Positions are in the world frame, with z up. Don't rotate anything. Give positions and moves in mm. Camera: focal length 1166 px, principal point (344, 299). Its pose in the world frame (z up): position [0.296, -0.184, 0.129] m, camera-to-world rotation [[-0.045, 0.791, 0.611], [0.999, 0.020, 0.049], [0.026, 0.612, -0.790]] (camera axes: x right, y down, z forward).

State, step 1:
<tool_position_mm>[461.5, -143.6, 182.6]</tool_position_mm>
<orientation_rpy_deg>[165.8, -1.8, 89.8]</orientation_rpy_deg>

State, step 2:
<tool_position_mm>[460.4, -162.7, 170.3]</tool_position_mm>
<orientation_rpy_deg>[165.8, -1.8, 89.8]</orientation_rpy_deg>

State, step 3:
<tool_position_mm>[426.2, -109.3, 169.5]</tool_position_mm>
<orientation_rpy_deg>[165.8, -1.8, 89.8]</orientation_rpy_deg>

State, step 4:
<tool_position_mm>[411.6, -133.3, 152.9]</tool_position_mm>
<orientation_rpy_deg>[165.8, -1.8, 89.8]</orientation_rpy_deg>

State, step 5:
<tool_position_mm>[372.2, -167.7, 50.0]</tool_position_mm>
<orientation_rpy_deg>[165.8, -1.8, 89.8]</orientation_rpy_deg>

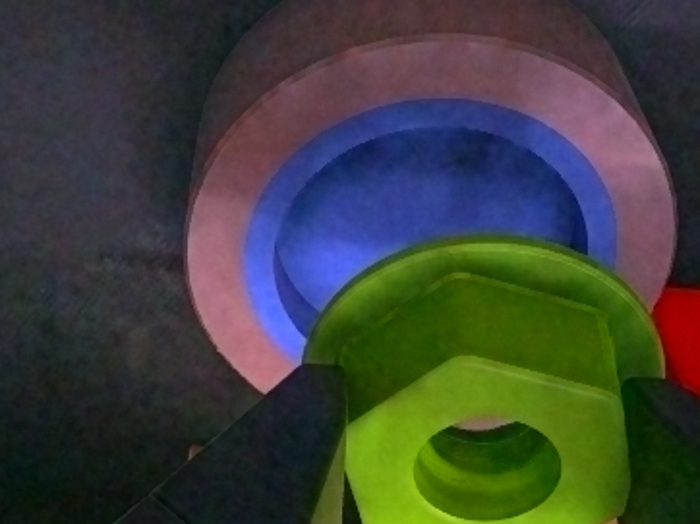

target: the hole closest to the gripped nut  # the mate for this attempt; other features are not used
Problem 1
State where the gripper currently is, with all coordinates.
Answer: [372.2, -167.7, 50.0]
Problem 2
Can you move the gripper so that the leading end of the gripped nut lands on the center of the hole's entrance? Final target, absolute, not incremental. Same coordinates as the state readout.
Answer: [376.2, -170.1, 26.2]
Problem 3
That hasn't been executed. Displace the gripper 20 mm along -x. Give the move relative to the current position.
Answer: [-20.0, 0.0, 0.0]
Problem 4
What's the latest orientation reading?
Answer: [165.8, -1.8, 89.8]
